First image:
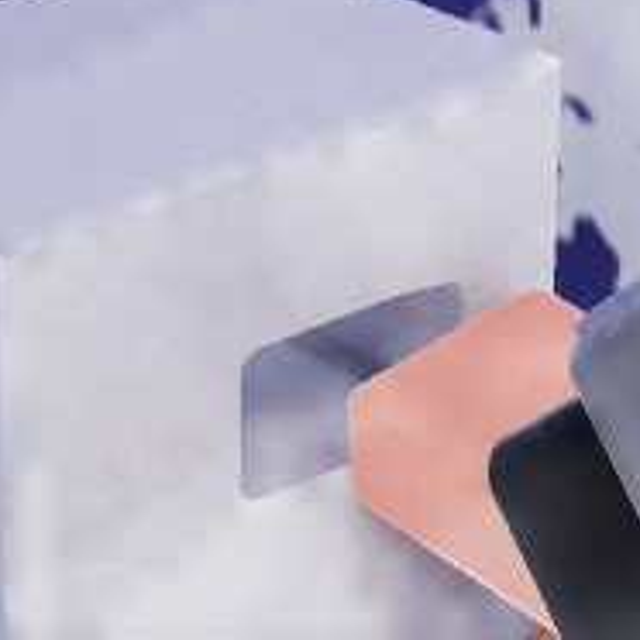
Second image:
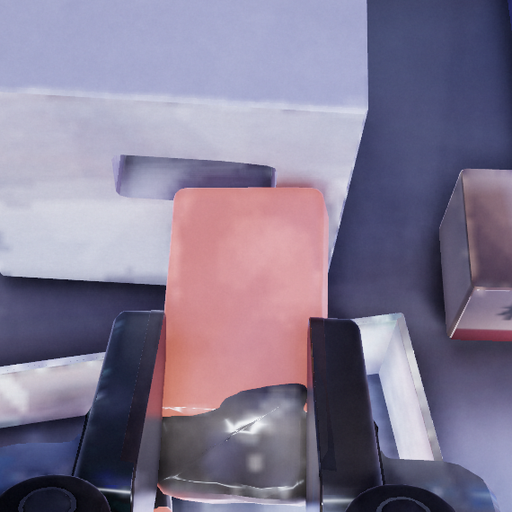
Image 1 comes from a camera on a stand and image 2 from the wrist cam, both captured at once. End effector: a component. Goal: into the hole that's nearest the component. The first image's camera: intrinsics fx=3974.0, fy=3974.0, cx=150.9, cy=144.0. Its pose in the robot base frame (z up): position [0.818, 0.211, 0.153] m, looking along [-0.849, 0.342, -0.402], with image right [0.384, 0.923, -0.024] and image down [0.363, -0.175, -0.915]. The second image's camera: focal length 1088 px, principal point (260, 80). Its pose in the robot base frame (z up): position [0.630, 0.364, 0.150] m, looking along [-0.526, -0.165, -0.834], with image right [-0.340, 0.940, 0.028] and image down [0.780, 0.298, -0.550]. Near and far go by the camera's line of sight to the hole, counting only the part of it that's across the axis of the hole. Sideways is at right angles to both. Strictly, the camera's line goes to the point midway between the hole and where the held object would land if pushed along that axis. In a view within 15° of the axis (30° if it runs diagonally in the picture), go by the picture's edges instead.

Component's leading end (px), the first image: (440, 382)
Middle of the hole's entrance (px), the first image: (353, 388)
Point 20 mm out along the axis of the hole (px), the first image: (529, 475)
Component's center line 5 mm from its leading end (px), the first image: (483, 409)
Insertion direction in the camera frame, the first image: [-0.64, -0.29, 0.71]
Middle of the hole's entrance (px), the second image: (195, 181)
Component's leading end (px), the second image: (252, 197)
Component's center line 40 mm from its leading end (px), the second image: (239, 476)
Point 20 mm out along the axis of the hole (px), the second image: (184, 307)
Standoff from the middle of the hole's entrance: 1.0 mm
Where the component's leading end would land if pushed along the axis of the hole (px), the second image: (252, 191)
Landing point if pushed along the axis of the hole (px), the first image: (432, 378)
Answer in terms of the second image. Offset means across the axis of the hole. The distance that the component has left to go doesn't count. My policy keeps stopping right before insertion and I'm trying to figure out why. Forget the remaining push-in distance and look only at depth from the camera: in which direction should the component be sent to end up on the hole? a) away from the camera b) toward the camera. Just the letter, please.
b
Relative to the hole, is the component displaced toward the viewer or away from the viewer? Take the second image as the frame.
Away from the viewer
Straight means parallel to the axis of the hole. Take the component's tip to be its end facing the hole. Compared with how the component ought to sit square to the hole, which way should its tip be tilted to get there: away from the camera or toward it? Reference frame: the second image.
Away from the camera
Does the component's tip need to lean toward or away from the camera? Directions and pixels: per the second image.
It needs to lean away from the camera.
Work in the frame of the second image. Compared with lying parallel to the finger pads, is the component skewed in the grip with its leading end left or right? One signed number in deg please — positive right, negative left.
1
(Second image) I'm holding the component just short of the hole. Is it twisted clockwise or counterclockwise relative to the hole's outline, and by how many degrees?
Counterclockwise, 10 degrees.
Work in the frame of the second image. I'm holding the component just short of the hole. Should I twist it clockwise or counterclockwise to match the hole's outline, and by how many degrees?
Clockwise, 10 degrees.
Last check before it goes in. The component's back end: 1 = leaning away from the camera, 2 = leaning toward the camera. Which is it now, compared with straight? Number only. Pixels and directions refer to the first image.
1
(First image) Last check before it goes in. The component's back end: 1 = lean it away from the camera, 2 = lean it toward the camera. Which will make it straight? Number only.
2
